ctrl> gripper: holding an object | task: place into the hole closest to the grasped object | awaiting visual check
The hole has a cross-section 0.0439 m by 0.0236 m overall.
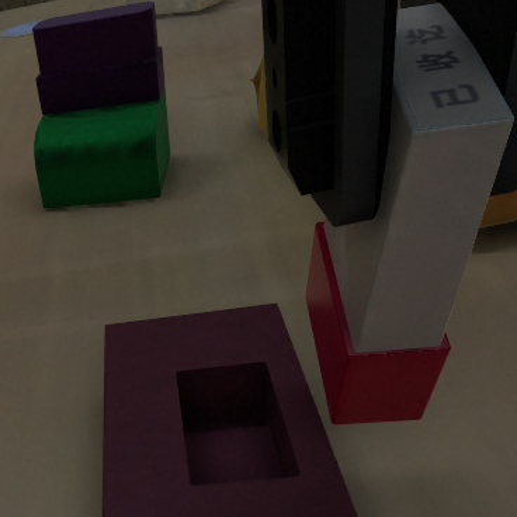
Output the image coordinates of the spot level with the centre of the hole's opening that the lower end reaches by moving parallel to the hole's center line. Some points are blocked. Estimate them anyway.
(352,408)
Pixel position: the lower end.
(358,352)
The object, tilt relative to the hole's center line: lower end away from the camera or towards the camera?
Away
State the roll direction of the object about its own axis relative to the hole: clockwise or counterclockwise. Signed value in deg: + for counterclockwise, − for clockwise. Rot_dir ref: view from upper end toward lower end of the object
-3
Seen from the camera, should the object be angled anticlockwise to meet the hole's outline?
Yes
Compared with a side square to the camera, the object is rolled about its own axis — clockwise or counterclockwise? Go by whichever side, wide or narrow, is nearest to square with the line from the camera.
Counterclockwise
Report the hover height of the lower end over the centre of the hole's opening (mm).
15.8 mm
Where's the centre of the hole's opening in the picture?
(231,417)
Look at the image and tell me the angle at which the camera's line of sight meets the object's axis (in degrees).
41 degrees
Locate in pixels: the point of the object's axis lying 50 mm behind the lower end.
(409,151)
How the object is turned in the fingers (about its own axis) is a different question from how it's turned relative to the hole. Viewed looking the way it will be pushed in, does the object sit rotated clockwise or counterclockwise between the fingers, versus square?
clockwise
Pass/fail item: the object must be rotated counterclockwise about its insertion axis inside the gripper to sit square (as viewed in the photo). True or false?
True
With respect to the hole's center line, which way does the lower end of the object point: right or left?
Left
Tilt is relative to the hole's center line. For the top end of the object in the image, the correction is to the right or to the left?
left
